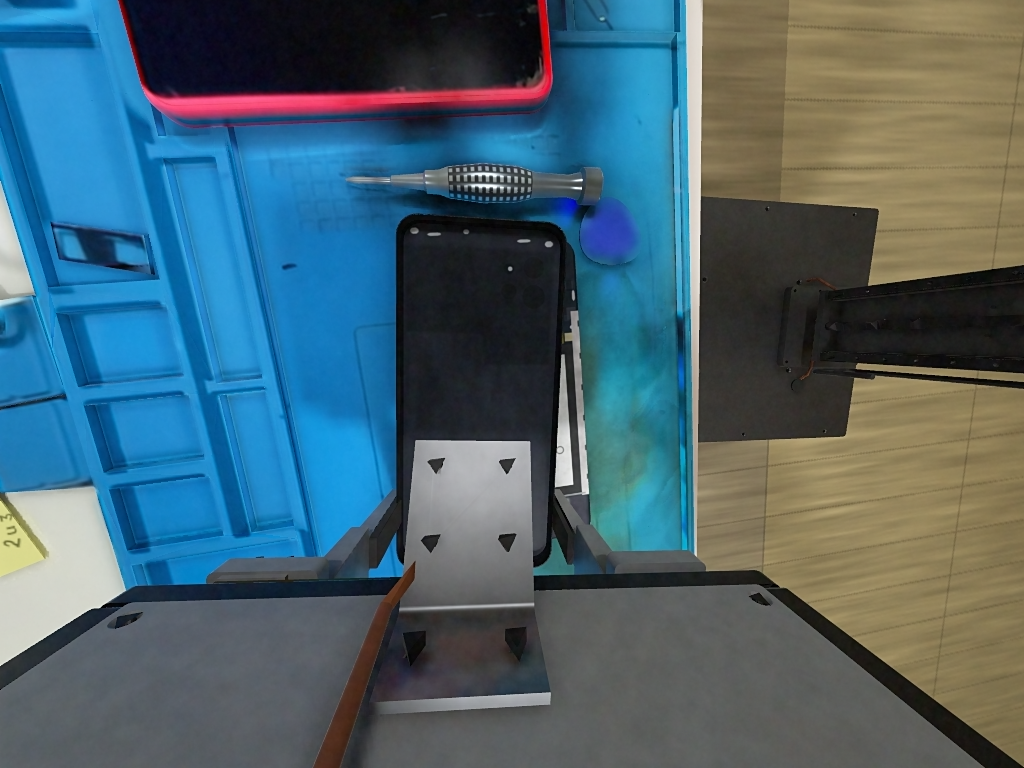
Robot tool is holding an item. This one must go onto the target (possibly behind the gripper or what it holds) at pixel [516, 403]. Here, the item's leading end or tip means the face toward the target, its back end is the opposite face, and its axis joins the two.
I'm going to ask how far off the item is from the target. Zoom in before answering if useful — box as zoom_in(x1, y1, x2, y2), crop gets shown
zoom_in(120, 100, 670, 650)
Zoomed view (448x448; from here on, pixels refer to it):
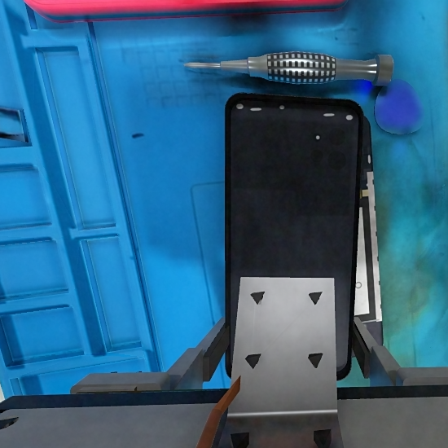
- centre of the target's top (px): (323, 246)
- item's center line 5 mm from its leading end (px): (292, 245)
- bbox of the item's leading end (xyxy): [232, 102, 357, 369]
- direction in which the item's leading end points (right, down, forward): [-0.07, -0.11, 0.99]

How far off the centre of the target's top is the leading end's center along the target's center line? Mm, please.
Hard to tell from nearly end-on: probably 0 to 13 mm. A side view would settle it.
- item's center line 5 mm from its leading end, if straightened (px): (293, 246)
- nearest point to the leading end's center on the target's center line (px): (325, 249)
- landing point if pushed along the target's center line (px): (292, 241)

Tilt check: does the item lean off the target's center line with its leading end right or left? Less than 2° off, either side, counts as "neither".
right

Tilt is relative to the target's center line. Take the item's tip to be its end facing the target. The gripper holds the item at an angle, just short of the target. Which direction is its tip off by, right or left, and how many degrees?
Right, 3.7 degrees

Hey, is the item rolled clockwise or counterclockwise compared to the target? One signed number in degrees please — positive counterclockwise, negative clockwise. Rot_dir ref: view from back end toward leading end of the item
-7.5

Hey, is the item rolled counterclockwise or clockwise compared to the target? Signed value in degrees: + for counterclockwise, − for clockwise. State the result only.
-7.5

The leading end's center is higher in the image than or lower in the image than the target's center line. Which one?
higher

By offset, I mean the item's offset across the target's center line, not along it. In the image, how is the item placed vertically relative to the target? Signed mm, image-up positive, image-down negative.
+3.9 mm

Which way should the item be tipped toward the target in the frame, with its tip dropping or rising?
rising

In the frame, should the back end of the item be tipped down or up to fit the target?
down

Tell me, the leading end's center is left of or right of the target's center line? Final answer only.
left

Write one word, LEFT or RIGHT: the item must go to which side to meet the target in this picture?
RIGHT
